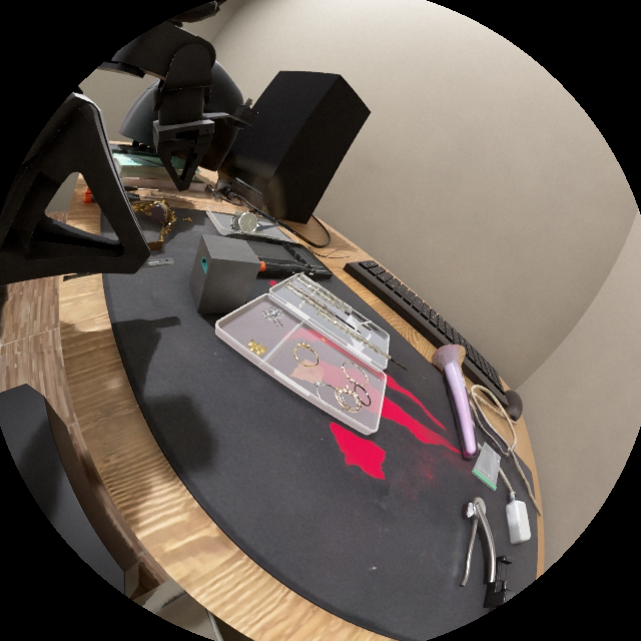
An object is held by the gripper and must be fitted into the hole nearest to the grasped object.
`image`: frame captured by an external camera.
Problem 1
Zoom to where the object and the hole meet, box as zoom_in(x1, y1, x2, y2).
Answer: zoom_in(120, 210, 230, 320)
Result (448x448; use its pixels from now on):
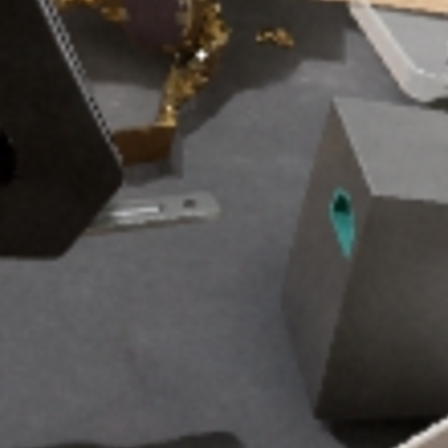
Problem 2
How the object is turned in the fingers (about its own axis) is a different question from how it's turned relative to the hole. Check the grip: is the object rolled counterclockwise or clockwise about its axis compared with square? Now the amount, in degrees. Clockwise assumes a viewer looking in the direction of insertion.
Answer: Hard to tell from this view: probably between 16° clockwise and 21° counterclockwise. A closer look or another angle would help.
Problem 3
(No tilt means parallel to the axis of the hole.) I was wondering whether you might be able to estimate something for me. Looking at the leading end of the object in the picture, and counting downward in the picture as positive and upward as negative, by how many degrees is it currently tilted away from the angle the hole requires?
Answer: -9°
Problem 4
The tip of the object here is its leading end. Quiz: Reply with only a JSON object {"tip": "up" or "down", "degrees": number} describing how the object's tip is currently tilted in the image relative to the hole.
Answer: {"tip": "up", "degrees": 9}
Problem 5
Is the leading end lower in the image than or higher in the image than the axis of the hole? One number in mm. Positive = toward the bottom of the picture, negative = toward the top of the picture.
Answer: 0
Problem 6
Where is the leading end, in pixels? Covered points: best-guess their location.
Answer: (217, 204)
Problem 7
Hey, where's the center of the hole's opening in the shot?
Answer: (343, 216)
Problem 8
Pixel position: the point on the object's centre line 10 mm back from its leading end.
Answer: (150, 212)
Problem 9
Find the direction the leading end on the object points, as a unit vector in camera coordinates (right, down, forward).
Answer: [0.60, -0.21, 0.77]
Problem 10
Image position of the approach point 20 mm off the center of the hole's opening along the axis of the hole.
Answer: (214, 207)
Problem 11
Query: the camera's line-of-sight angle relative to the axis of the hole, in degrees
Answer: 72
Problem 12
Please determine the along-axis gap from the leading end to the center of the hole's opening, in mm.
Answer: 20
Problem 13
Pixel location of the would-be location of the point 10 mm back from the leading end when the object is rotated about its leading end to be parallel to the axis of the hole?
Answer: (149, 200)
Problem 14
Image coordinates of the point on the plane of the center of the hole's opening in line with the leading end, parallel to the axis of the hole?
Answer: (347, 213)
